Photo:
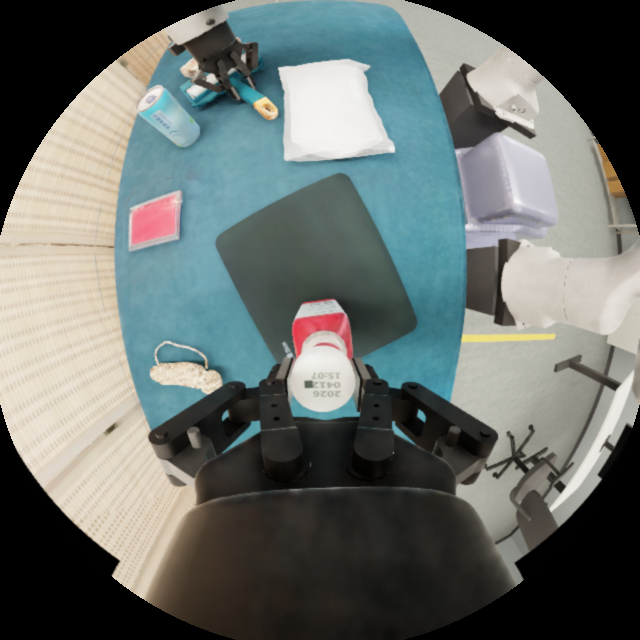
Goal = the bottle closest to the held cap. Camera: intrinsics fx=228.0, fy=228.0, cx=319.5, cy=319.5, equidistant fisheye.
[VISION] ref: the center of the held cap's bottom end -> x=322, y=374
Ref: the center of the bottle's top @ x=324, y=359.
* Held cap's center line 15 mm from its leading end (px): x=322, y=383
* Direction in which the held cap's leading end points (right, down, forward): [-0.01, -0.11, 0.99]
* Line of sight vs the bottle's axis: 22°
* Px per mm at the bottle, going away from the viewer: 1.1
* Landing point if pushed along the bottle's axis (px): x=321, y=356
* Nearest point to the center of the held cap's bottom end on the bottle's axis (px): x=326, y=378
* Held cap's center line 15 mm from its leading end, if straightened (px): x=323, y=385
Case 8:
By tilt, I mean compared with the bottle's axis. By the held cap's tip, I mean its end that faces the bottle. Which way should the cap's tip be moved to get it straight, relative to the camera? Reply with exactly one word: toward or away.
toward
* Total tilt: 5°
